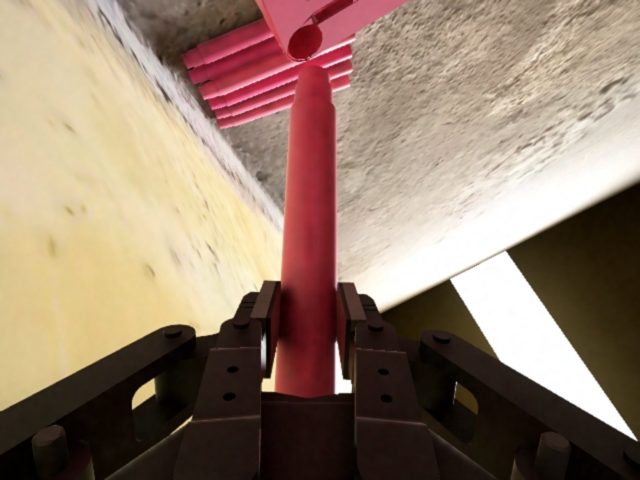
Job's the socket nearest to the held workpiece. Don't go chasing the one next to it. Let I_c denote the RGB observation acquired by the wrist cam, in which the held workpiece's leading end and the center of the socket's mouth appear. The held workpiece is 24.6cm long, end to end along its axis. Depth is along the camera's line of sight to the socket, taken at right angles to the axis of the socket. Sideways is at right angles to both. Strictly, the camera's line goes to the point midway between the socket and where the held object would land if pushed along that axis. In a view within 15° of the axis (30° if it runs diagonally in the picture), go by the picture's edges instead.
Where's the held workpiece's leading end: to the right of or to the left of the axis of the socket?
left
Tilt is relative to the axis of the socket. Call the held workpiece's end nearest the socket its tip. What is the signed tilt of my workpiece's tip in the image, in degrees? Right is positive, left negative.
23°
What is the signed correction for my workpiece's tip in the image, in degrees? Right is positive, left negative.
-23°
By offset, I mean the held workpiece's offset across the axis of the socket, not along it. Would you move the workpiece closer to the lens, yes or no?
Yes
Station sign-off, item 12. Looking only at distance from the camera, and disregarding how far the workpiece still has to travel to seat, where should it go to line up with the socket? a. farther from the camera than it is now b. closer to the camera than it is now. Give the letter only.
b
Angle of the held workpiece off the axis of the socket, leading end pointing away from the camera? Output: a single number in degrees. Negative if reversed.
+11
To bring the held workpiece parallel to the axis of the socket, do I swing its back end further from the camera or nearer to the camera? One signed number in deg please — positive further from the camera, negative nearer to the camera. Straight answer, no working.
+11
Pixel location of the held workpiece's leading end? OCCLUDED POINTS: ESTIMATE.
(314, 78)
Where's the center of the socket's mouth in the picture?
(305, 42)
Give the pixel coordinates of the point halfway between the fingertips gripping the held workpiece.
(308, 310)
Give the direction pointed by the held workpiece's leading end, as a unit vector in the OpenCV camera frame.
[0.01, -0.92, 0.39]
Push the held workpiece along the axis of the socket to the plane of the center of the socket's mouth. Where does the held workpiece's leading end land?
(298, 53)
